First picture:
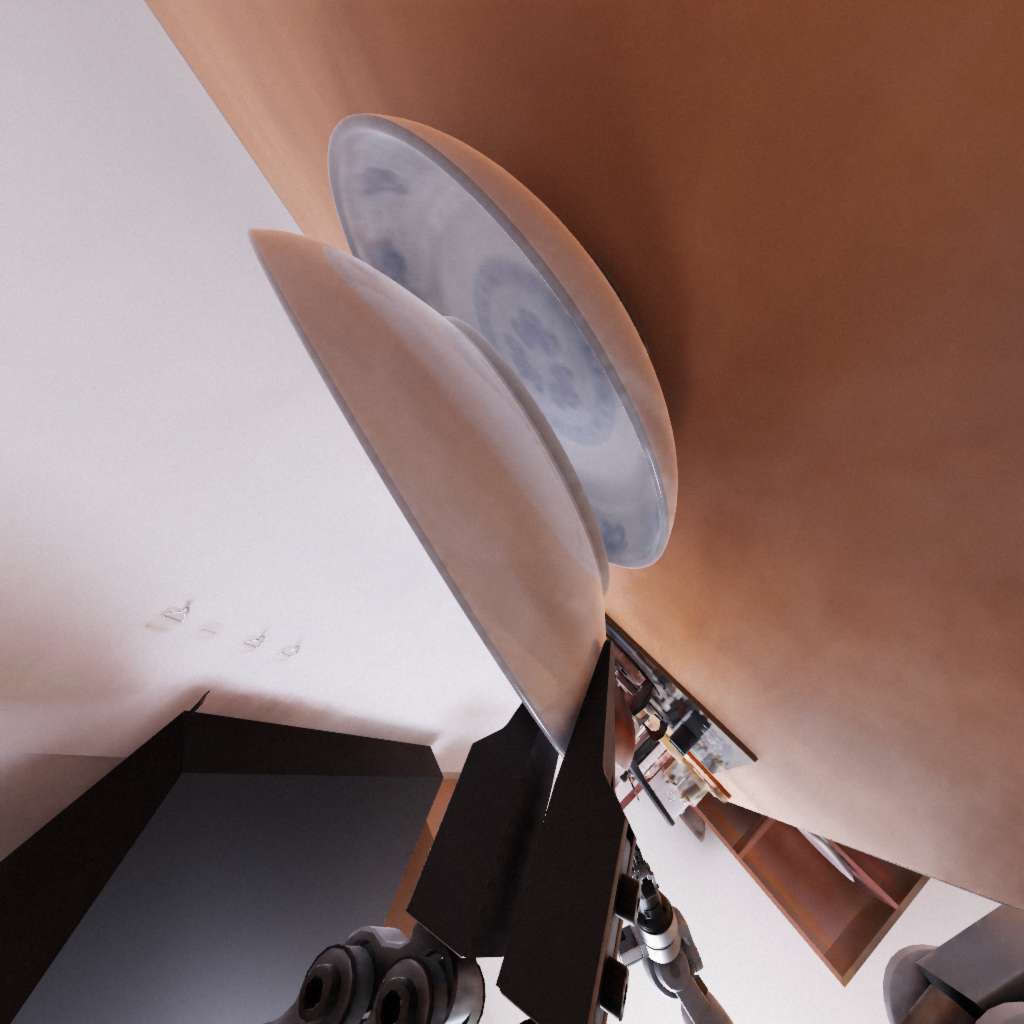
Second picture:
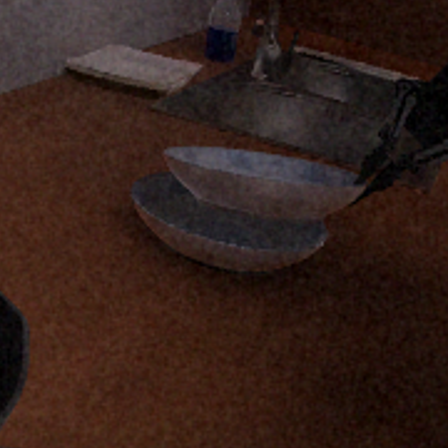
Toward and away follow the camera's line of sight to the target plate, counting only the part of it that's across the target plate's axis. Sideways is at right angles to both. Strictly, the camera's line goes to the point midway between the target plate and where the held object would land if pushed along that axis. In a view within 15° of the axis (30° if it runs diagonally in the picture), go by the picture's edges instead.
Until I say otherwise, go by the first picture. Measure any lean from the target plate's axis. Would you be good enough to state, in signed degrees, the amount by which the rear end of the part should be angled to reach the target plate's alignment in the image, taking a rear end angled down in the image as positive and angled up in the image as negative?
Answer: +9.9°
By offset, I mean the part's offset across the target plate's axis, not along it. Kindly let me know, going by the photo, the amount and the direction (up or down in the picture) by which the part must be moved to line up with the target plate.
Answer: Up, 29 mm
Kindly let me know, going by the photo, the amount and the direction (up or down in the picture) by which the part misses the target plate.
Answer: Down, 29 mm
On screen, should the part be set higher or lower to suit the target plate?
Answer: higher
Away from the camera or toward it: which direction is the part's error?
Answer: Toward the camera.
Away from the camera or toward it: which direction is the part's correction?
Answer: Away from the camera.
